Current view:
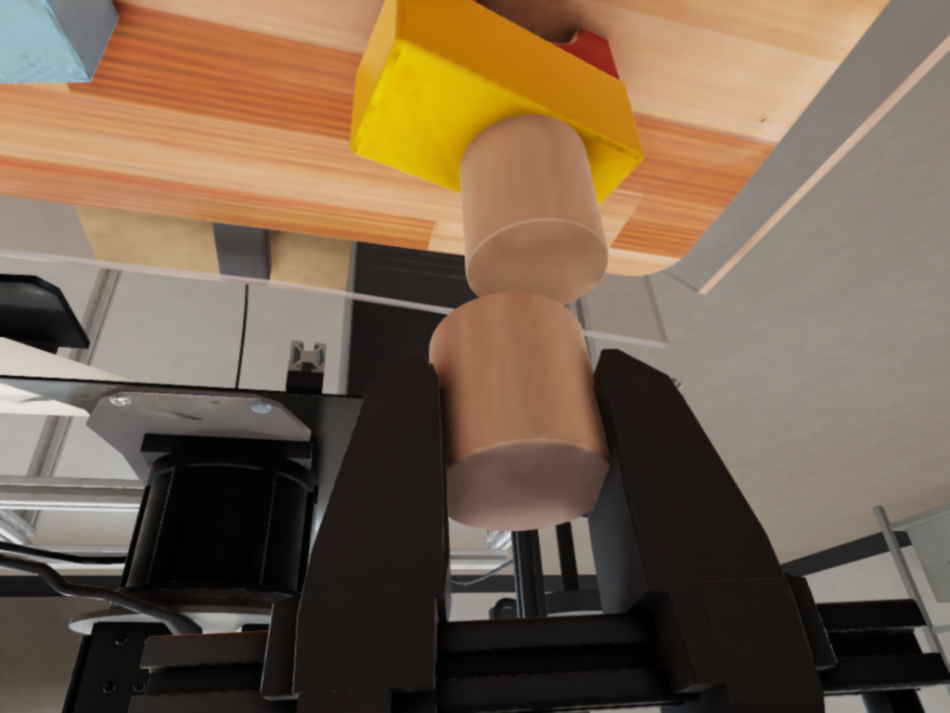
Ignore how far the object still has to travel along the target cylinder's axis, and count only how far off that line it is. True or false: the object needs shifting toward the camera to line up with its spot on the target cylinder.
True
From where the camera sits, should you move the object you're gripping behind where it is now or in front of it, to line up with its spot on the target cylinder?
In front
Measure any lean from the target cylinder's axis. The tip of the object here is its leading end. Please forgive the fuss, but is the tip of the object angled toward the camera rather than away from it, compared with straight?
No
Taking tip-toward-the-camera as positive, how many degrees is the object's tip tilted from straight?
-10 degrees
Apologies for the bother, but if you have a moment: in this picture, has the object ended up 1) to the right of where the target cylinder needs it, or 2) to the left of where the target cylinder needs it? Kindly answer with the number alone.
2
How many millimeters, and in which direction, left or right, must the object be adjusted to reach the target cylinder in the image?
7.7 mm, right
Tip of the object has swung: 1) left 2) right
1
